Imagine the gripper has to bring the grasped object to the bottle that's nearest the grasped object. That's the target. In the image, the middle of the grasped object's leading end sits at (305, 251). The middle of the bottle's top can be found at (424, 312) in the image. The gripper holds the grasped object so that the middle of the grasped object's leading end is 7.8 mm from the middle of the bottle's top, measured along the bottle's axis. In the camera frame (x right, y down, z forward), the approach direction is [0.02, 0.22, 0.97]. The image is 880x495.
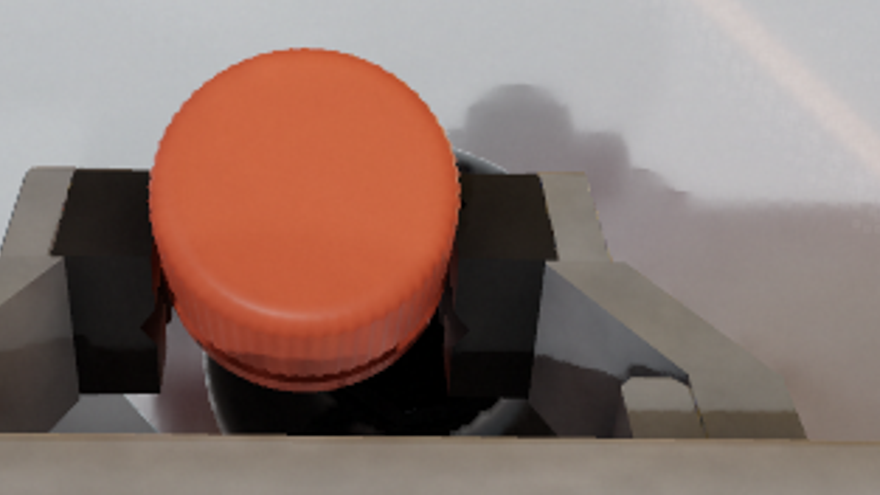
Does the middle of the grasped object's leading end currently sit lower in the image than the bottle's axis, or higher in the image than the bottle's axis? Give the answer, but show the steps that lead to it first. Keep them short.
Bottom at (305, 251), bottle at (424, 312)
Gap along the axis ≈ 7.8 mm
Pushed straight on, it lands at (307, 258)
Its miss has a component of 54.2 px toward the top of the picture
Scale that way ≈ 8.96 px/mm
Offset = 54.2 / 8.96 = 6.0 mm
Final answer: higher
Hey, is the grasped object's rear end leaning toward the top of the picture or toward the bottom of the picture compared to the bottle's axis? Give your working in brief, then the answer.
Bottom at (305, 251)
20 mm back along its center line: (304, 185)
If it were straight, that would be at (299, 226)
The difference has a component of 41.6 px toward the top of the picture
At about 10.63 px/mm, that's 41.6 / 10.63 = 3.9 mm
Its rear end leans asin(3.9 / 20) = 11° that way, so its bottom points toward the bottom of the picture
Final answer: up
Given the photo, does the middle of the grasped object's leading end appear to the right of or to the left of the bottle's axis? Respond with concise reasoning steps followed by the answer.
Bottom at (305, 251), bottle at (424, 312)
Gap along the axis ≈ 7.8 mm
Pushed straight on, it lands at (307, 258)
Its miss has a component of 116.8 px left
Scale that way ≈ 8.91 px/mm
Offset = 116.8 / 8.91 = 13.1 mm
Final answer: left
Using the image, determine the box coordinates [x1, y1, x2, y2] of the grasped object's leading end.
[164, 121, 446, 391]
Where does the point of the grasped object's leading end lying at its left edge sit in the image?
(164, 250)
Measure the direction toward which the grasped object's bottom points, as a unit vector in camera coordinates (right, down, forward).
[0.00, 0.41, 0.91]
